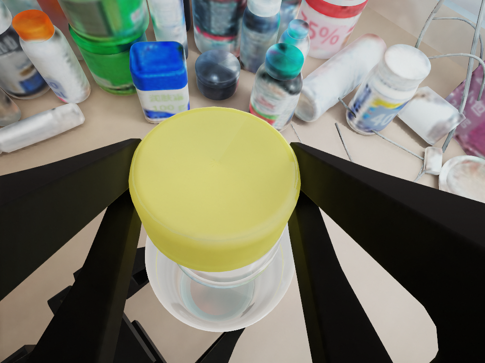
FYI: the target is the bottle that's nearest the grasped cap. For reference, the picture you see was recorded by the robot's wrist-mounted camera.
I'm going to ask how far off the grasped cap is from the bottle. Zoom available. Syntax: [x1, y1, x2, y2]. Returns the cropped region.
[90, 70, 370, 350]
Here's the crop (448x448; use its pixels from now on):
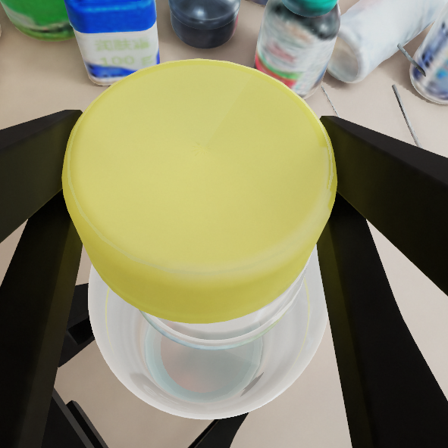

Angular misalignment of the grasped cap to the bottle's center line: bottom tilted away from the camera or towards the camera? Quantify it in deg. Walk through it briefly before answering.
If it were straight, the grasped cap would be seen about 21° from end-on
It's seen about 29° from end-on
Its upper end leans 29 - 21 = 8° away from the camera, so its bottom points towards the camera
So: towards, 8°

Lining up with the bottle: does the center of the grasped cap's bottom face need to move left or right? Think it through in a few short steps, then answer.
Bottom at (202, 209), bottle at (219, 218)
Gap along the axis ≈ 4.4 mm
Pushed straight on, it lands at (202, 217)
Its miss has a component of 17.7 px left
Scale that way ≈ 5.3 px/mm
Offset = 17.7 / 5.3 = 3.3 mm
So: right

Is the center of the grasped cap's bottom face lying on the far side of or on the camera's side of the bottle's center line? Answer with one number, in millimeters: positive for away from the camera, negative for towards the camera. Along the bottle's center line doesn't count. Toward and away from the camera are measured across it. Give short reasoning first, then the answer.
Bottom at (202, 209), bottle at (219, 218)
Gap along the axis ≈ 4.4 mm
Pushed straight on, it lands at (202, 217)
Its miss has a component of 0.3 px towards the camera
Scale that way ≈ 4.98 px/mm
Offset = 0.3 / 4.98 = 0.1 mm
So: -0.1

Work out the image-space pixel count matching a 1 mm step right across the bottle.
5.3

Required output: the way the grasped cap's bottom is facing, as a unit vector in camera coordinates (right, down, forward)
[-0.09, 0.55, 0.83]

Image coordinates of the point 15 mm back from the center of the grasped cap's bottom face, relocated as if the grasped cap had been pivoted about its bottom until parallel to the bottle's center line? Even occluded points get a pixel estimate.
(201, 174)
